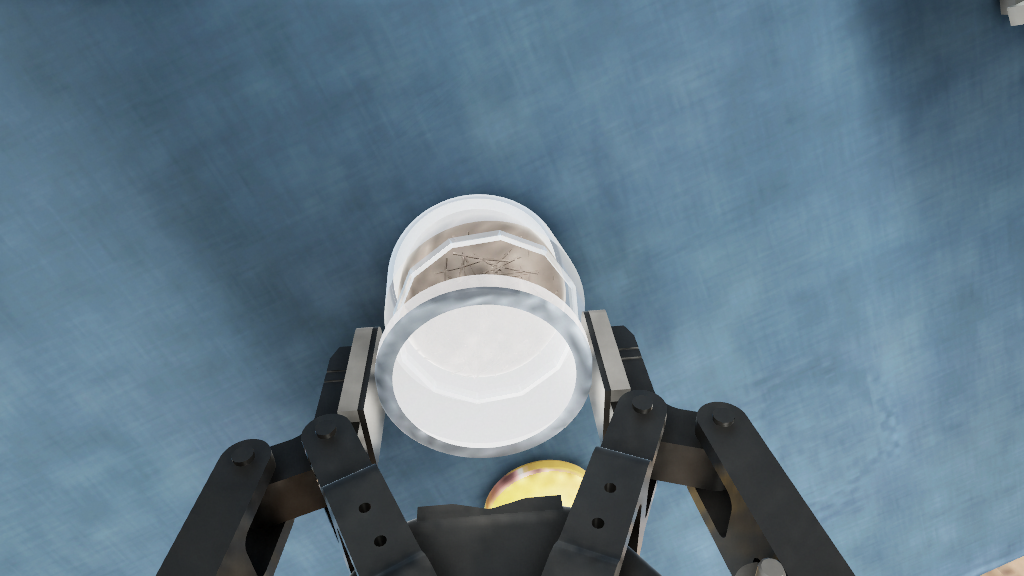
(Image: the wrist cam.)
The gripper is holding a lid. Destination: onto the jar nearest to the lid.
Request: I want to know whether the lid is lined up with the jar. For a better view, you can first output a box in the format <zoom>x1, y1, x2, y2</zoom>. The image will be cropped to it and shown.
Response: <zoom>310, 190, 670, 550</zoom>
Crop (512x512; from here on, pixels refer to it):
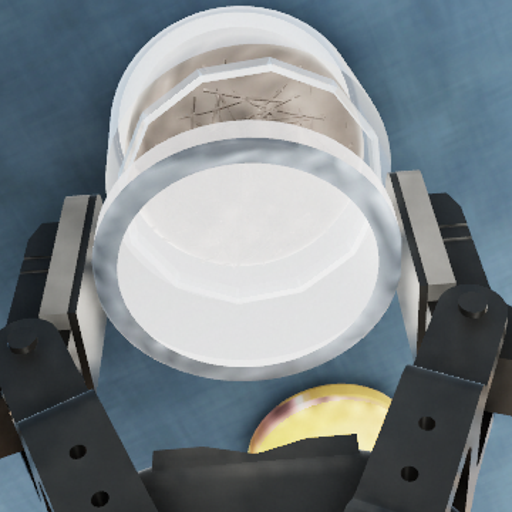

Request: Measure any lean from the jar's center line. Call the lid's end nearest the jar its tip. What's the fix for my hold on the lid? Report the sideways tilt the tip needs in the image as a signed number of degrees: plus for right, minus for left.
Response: -6°

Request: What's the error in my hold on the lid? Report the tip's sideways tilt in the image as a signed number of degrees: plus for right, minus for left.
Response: 6°

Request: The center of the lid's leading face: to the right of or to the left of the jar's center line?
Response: left

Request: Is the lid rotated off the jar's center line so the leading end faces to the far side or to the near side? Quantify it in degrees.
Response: near side, 6°

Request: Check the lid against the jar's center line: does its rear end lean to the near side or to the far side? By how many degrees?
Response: far side, 6°

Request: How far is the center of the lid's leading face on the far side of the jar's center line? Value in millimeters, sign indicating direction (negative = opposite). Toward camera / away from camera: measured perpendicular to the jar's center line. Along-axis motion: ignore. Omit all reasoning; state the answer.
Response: 9.6
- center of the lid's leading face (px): (248, 250)
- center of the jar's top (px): (254, 190)
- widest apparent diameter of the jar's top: 267 px
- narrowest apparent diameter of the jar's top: 233 px
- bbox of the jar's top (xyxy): [117, 64, 383, 304]
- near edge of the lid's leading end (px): (214, 123)
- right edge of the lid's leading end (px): (396, 223)
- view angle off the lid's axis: 38°
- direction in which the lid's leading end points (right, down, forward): [-0.07, -0.52, 0.85]
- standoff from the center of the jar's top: 6.3 mm
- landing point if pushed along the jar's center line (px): (244, 234)
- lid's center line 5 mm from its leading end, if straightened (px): (250, 262)
